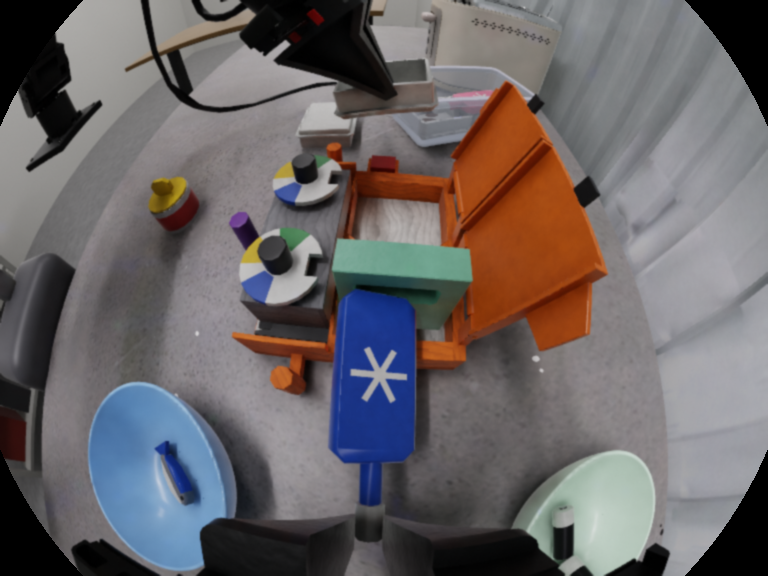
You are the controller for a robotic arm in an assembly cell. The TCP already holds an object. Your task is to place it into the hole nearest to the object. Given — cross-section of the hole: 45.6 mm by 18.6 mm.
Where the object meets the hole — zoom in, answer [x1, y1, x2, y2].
[140, 186, 530, 576]
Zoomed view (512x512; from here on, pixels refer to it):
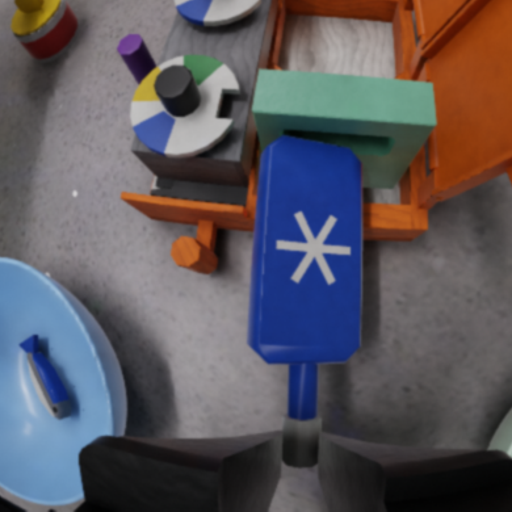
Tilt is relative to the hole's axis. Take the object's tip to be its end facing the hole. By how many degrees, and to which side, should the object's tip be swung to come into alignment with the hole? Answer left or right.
2 degrees, right
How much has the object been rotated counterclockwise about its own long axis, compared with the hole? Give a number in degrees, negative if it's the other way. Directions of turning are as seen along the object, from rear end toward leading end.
-20
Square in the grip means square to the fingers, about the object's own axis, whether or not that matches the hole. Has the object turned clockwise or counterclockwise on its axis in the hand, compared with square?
clockwise
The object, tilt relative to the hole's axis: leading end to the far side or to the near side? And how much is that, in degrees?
1° to the near side
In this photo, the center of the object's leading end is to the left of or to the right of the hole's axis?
left
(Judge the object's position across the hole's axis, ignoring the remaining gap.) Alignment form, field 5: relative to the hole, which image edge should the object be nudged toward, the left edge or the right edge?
Right edge
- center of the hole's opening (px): (336, 143)
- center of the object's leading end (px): (313, 145)
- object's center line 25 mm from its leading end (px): (310, 205)
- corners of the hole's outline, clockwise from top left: (279, 128), (397, 137), (387, 156), (281, 148)
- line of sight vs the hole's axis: 65°
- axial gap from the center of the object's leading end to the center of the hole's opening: 1 mm
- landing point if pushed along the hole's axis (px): (313, 142)
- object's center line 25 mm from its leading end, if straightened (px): (308, 205)
